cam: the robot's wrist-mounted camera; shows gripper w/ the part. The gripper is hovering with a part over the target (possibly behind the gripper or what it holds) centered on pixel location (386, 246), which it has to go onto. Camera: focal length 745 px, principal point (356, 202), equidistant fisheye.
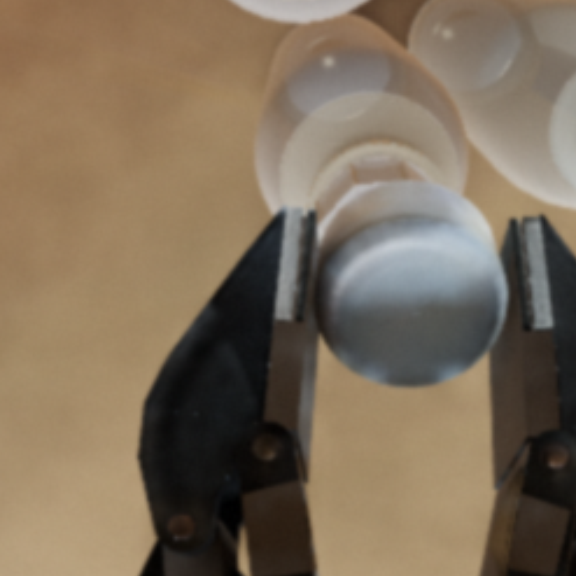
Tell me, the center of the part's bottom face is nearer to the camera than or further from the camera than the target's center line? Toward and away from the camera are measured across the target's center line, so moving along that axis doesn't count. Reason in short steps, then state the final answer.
Leading end at (407, 263), target at (386, 246)
Gap along the axis ≈ 4.5 mm
Pushed straight on, it lands at (404, 253)
Its miss has a component of 11.9 px further from the camera
Scale that way ≈ 4.92 px/mm
Offset = 11.9 / 4.92 = 2.4 mm
Answer: further
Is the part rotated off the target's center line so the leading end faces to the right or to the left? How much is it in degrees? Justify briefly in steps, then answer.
Leading end at (407, 263)
10 mm back along its center line: (409, 289)
If it were straight, that would be at (415, 286)
The difference has a component of 6.6 px to the left
At about 5.92 px/mm, that's 6.6 / 5.92 = 1.1 mm
Its rear end leans asin(1.1 / 10) = 6° that way, so its leading end points to the right
Answer: right, 6 degrees
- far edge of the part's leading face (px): (430, 336)
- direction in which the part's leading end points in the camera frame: [0.02, -0.37, 0.93]
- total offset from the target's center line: 3.6 mm
